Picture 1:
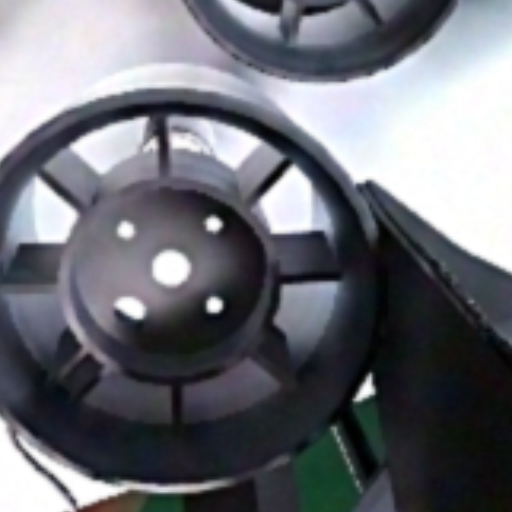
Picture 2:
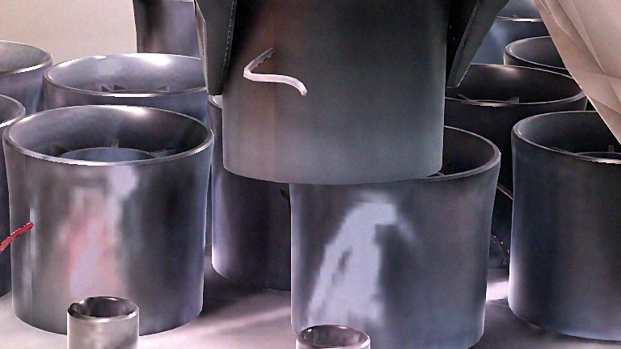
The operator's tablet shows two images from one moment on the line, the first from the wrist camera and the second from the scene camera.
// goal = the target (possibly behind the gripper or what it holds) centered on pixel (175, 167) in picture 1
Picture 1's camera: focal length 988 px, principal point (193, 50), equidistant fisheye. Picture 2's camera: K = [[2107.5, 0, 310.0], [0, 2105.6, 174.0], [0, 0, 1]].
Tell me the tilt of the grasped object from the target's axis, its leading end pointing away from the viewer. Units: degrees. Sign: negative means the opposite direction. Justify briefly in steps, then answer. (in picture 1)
Leading end at (172, 209)
50 mm back along its center line: (169, 307)
If it were straight, that would be at (169, 343)
The difference has a component of 35.6 px toward the viewer
At about 6.8 px/mm, that's 35.6 / 6.8 = 5.2 mm
Its back end leans asin(5.2 / 50) = 6° that way, so its leading end points away from the viewer
So: 6

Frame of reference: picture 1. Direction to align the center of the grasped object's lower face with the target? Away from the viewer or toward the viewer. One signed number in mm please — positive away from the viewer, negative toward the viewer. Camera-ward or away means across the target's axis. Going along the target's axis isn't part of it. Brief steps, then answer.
Picture 1: leading end at (172, 209), target at (175, 167)
Picture 2: leading end at (332, 165), target at (333, 336)
Let g be the gap along the axis, d the offset away from picture 1's camera, and s the offset to the right in picture 1
s ≈ -0.4 mm
In picture 1 it looks 7.5 mm out along the axis: 0.31 g + 0.95 d = 7.5
In picture 2 it looks 40.7 mm out along the axis: 0.94 g - 0.34 d + 0.07 s = 40.7
Solving: g = 41.3 mm, d = -5.6 mm
So: 5.6
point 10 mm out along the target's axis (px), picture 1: (175, 182)
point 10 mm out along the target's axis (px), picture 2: (334, 297)
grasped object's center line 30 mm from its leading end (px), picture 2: (333, 40)
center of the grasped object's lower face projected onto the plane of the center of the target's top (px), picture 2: (327, 328)
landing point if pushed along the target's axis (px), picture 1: (174, 142)

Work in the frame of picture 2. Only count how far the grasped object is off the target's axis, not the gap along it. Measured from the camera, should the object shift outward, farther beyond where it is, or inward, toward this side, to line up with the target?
Inward

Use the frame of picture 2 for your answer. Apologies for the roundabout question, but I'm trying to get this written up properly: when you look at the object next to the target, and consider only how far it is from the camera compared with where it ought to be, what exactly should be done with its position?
Move it closer to the camera
